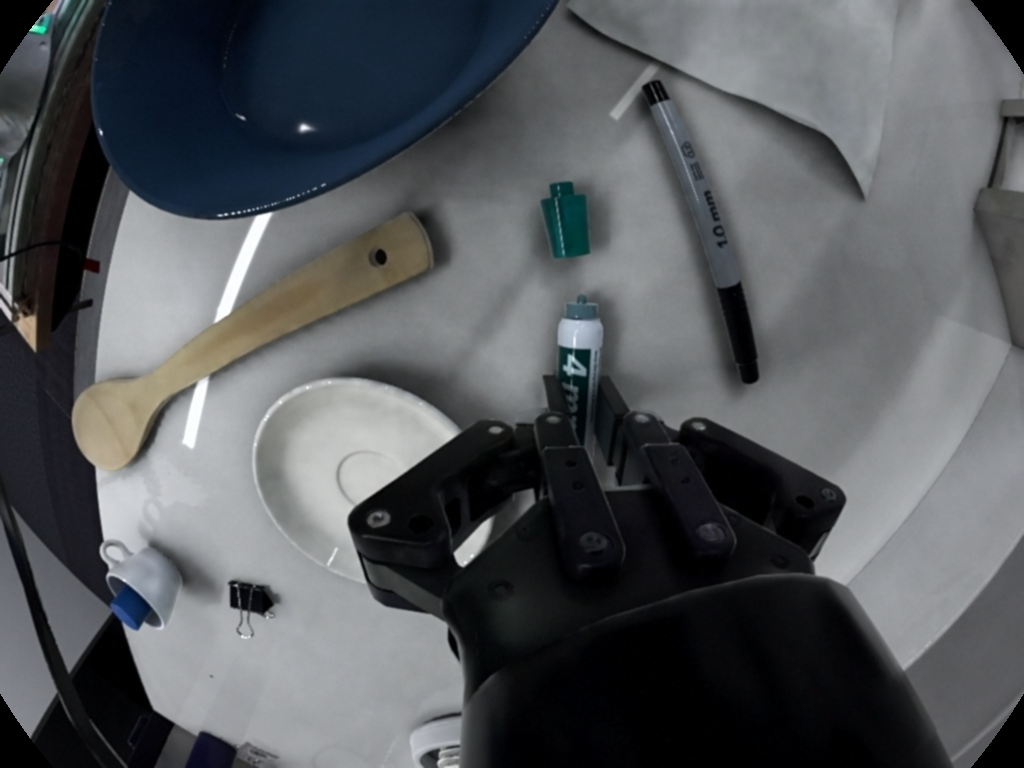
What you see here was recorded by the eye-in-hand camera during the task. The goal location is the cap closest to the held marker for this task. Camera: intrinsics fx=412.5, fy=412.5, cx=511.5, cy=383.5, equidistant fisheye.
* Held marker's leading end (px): (581, 294)
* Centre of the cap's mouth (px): (571, 255)
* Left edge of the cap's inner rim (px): (554, 257)
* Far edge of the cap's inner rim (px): (571, 254)
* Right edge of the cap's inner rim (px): (589, 253)
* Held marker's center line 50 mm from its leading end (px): (575, 415)
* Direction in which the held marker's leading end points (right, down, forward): [0.01, -0.96, -0.28]
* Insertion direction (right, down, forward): [-0.16, -0.92, -0.36]
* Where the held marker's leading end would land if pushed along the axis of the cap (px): (576, 254)
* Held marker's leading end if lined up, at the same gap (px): (576, 294)
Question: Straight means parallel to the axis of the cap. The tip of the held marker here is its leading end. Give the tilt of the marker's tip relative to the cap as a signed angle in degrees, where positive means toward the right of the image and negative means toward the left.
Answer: +9°
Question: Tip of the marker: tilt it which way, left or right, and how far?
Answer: 9° to the left
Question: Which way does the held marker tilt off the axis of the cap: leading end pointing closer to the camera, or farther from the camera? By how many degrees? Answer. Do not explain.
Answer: Farther, 6°
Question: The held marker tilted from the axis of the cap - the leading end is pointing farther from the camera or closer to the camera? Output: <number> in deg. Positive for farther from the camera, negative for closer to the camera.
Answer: 6
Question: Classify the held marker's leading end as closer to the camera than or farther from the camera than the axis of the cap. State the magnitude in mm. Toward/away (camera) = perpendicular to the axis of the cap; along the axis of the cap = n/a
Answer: Hard to tell from this view: probably between 14 mm closer and 5 mm farther. I'd look again from closer, or from another side.
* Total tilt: 11°
